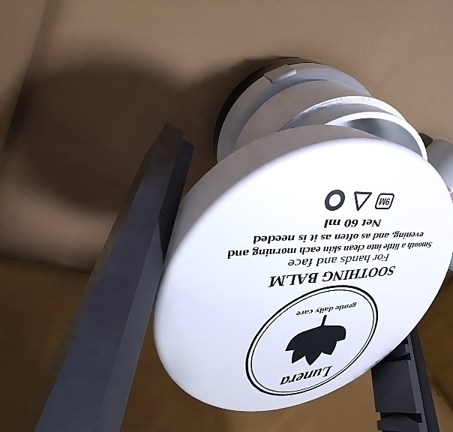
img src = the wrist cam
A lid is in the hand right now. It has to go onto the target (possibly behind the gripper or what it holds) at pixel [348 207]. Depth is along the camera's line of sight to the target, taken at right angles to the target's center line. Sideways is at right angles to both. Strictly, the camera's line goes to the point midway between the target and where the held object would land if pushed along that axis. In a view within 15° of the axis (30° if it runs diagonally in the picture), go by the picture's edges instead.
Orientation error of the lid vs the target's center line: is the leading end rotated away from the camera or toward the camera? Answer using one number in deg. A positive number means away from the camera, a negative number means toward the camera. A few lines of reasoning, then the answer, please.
Leading end at x=306, y=268
10 mm back along its center line: x=325, y=295
If it were straight, that would be at x=323, y=299
The difference has a component of 2.4 px toward the camera
At about 2.64 px/mm, that's 2.4 / 2.64 = 0.9 mm
Its rear end leans asin(0.9 / 10) = 5° that way, so its leading end points away from the camera
Answer: 5
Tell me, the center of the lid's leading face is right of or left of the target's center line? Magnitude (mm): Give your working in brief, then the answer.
Leading end at x=306, y=268, target at x=348, y=207
Gap along the axis ≈ 25.3 mm
Pushed straight on, it lands at x=274, y=212
Its miss has a component of 62.1 px left
Scale that way ≈ 3.08 px/mm
Offset = 62.1 / 3.08 = 20.2 mm
Answer: 20.2 mm left
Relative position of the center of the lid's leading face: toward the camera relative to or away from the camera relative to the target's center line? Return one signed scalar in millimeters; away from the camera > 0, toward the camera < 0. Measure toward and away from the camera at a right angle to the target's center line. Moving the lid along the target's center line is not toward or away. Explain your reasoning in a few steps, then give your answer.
Leading end at x=306, y=268, target at x=348, y=207
Gap along the axis ≈ 25.3 mm
Pushed straight on, it lands at x=274, y=212
Its miss has a component of 40.2 px toward the camera
Scale that way ≈ 2.26 px/mm
Offset = 40.2 / 2.26 = 17.8 mm
Answer: -17.8
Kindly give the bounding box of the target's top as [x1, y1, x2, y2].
[257, 111, 427, 276]
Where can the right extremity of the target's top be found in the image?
x=427, y=148
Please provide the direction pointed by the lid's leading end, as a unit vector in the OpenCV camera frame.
[-0.37, -0.44, 0.82]
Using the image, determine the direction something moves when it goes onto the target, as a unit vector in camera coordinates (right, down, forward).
[-0.34, -0.55, 0.76]
